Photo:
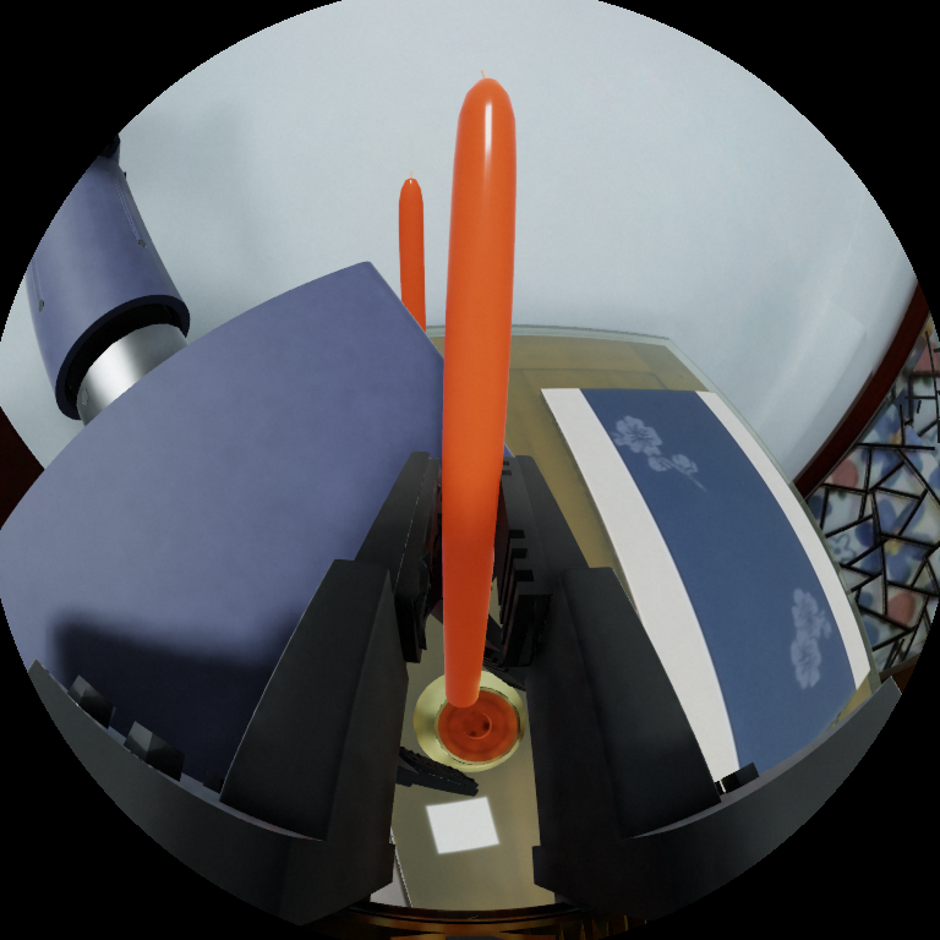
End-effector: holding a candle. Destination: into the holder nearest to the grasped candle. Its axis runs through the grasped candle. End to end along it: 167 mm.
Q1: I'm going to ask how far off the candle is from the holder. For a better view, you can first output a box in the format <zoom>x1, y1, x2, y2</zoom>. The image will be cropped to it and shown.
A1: <zoom>360, 620, 590, 850</zoom>
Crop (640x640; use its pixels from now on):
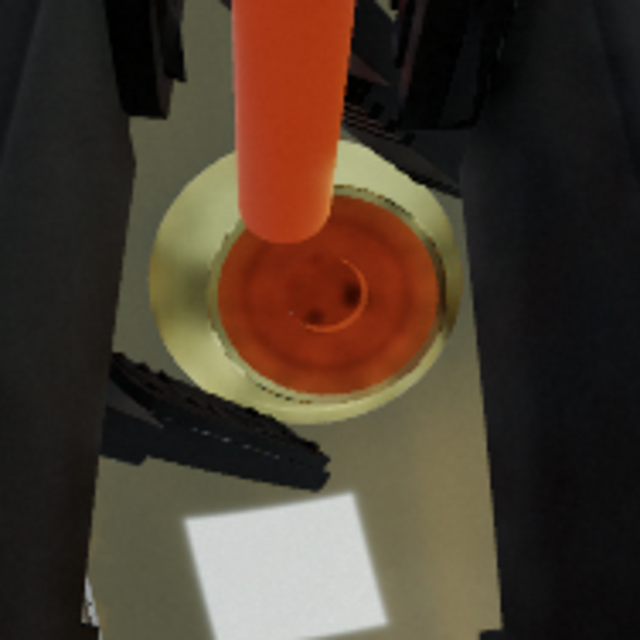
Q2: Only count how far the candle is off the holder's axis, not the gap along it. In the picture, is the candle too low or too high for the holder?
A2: It's too high in the picture.
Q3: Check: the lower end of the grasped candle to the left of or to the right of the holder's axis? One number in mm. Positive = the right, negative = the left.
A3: -7.0
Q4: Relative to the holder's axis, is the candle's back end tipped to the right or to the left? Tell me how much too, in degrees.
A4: 0°
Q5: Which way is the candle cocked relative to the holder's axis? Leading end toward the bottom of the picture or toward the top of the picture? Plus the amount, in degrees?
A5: Down, 24°
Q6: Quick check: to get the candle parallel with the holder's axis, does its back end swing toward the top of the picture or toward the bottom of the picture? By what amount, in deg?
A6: Down, 24°
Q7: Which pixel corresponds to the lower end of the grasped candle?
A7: (284, 207)
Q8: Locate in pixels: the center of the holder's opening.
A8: (328, 295)
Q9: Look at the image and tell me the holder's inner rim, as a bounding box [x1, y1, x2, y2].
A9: [221, 198, 433, 391]
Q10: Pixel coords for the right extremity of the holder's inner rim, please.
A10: (434, 291)
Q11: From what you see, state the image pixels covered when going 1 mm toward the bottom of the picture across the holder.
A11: 6.3
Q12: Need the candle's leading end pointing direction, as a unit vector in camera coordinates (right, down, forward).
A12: [-0.04, 0.91, 0.42]
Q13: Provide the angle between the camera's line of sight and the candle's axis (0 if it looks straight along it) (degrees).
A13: 27°
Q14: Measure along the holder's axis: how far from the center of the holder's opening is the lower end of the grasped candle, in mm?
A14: Can't tell exactly from nearly end-on: roughly 12 to 27 mm. A side view would help.
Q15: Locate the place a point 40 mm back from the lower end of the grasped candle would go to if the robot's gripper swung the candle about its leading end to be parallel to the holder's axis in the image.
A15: (295, 188)
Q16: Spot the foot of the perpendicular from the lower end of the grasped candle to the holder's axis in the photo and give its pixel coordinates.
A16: (339, 302)
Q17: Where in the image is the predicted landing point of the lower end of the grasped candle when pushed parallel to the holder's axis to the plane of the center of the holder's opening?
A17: (280, 213)
